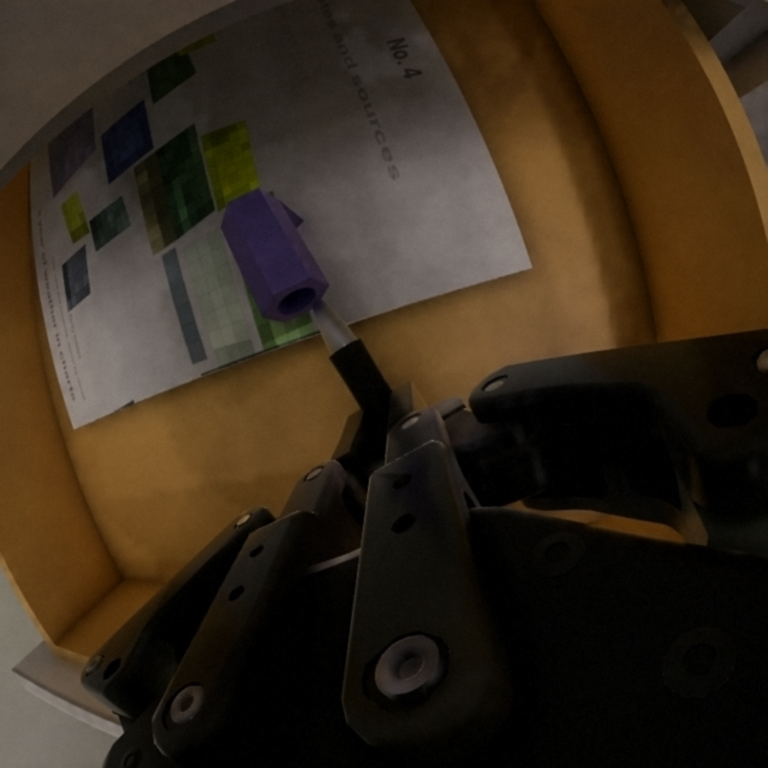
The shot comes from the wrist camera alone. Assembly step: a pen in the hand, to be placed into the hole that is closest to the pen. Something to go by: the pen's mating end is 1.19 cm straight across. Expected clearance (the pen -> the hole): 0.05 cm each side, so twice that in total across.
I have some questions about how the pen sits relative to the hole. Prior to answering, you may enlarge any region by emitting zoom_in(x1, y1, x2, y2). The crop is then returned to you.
zoom_in(240, 260, 410, 430)
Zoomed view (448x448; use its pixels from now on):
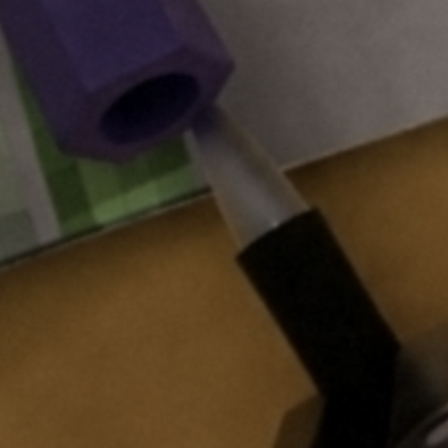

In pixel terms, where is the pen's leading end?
(202, 110)

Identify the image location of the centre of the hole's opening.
(149, 109)

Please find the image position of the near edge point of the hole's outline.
(134, 85)

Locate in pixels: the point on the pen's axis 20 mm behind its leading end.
(289, 254)

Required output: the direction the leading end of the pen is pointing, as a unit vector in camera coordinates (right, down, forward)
[-0.52, -0.85, -0.05]

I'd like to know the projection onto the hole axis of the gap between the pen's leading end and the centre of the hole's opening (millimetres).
1.3

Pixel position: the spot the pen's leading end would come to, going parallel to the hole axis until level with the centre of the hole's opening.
(197, 102)

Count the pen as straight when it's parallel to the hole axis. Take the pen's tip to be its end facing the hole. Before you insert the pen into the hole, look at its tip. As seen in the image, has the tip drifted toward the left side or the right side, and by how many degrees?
The left side, 1.8 degrees

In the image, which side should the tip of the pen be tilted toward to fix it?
Right

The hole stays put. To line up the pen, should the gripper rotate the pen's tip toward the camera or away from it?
Rotate the tip 13.7° away from the camera.

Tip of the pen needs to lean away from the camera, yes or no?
Yes

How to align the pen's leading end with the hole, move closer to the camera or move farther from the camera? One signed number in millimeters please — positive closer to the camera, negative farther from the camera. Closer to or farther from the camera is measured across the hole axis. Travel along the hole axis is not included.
4.5

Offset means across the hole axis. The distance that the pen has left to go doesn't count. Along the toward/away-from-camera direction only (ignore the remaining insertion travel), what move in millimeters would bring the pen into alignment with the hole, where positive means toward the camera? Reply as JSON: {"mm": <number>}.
{"mm": 4.5}

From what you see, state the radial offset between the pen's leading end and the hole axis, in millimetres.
7.0
